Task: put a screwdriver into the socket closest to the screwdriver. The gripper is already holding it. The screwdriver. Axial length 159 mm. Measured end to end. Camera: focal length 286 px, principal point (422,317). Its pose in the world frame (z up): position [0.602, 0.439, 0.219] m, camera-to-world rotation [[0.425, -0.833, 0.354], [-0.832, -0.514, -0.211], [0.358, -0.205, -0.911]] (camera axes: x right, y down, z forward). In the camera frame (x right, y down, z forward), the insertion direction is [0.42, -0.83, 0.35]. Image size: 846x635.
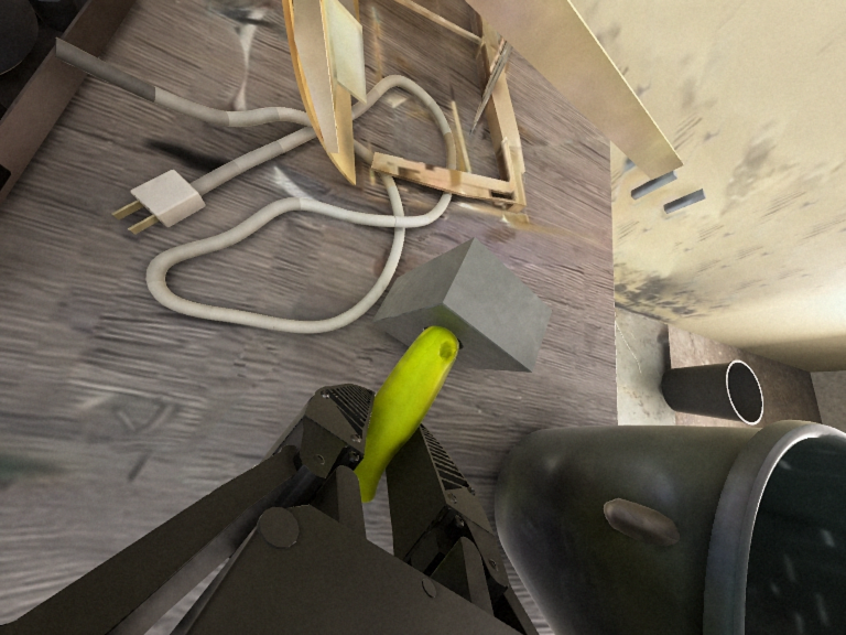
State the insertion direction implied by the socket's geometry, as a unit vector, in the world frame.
[1.00, 0.00, 0.00]
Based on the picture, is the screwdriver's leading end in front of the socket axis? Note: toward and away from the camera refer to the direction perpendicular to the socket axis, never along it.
yes
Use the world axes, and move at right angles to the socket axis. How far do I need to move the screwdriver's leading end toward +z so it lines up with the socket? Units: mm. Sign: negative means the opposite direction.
-15.2
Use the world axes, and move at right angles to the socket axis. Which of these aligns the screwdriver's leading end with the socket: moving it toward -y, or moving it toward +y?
-y
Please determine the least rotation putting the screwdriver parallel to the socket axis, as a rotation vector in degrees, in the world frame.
[0, 4, 6]
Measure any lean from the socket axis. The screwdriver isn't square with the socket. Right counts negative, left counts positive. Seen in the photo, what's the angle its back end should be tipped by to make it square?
-7.1°
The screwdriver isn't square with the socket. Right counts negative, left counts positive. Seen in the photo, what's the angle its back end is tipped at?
7.1°
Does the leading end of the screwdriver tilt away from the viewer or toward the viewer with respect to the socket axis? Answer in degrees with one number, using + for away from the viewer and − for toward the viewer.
-2.1
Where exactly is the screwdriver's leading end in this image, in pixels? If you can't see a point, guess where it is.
(447,331)
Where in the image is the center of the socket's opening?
(442,338)
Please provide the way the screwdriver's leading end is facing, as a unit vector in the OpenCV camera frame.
[0.54, -0.79, 0.31]
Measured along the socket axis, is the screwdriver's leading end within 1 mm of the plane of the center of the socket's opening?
yes
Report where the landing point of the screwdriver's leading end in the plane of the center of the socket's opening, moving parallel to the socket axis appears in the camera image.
(447,330)
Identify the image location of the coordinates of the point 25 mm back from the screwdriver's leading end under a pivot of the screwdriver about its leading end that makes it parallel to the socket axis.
(428,372)
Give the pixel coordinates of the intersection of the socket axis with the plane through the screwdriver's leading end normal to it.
(442,339)
